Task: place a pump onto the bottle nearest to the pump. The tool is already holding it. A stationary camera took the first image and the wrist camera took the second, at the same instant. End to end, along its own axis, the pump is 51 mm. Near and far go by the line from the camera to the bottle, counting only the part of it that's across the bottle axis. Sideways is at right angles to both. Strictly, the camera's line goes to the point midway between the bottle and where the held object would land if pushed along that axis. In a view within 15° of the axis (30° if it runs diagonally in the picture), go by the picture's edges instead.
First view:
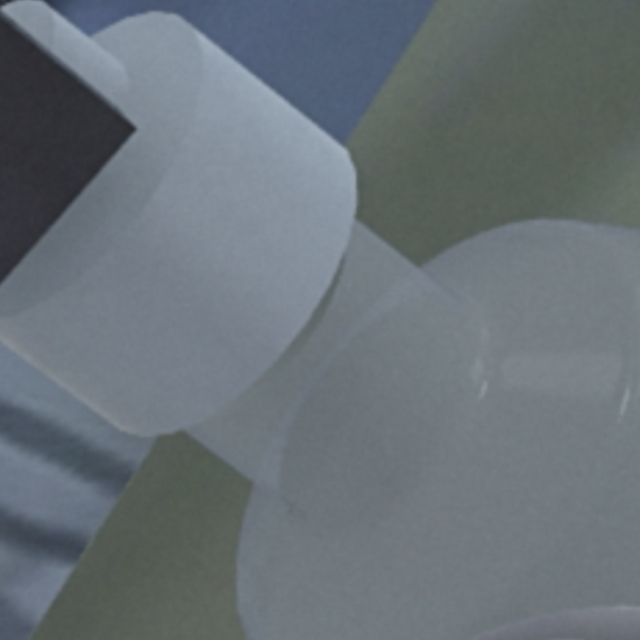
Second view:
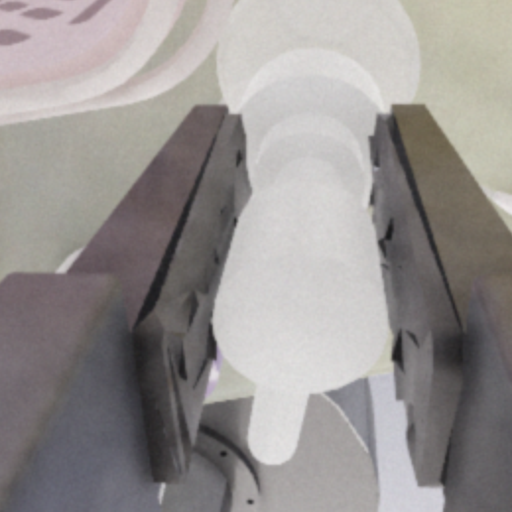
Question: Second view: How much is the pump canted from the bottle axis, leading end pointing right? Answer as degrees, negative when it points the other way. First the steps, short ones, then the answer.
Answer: Leading end at (312, 116)
50 mm back along its center line: (295, 338)
If it were straight, that would be at (289, 322)
The difference has a component of 7.0 px right
At about 11.18 px/mm, that's 7.0 / 11.18 = 0.6 mm
Its back end leans asin(0.6 / 50) = 1° that way, so its leading end points left
Final answer: -1
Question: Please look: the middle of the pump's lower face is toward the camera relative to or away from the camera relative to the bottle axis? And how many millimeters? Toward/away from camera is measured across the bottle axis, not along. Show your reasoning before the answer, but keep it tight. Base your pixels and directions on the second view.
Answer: The second view: leading end at (312, 116), bottle at (315, 86)
The first view: leading end at (229, 286), bottle at (377, 408)
Let g be the gap along the axis, d the offset away from the second view's camera, and s the offset to the right in the second view
s ≈ 0.1 mm
In the second view it looks 5.3 mm out along the axis: 0.32 g + 0.95 d = 5.3
In the first view it looks 13.2 mm out along the axis: 0.85 g - 0.11 d + 0.51 s = 13.2
Solving: g = 15.5 mm, d = 0.4 mm
Final answer: 0.4 mm away
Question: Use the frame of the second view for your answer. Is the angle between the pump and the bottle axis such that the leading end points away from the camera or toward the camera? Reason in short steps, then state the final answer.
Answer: If it were straight, the pump would be seen about 22° from end-on
It's seen about 24° from end-on
Its back end leans 24 - 22 = 2° away from the camera, so its leading end points toward the camera
Final answer: toward
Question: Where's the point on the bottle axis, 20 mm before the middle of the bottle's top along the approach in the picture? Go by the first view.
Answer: (180, 257)
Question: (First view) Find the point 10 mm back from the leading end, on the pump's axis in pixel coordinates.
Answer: (131, 205)
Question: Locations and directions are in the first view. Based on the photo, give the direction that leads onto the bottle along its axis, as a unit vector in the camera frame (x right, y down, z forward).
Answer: [0.70, 0.52, 0.49]
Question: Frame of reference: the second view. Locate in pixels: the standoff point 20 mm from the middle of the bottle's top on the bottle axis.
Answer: (311, 123)
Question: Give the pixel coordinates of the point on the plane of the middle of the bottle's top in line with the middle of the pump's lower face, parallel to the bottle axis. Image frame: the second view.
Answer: (315, 88)
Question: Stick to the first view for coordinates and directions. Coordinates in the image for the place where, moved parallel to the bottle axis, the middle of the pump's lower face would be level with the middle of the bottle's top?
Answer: (381, 402)
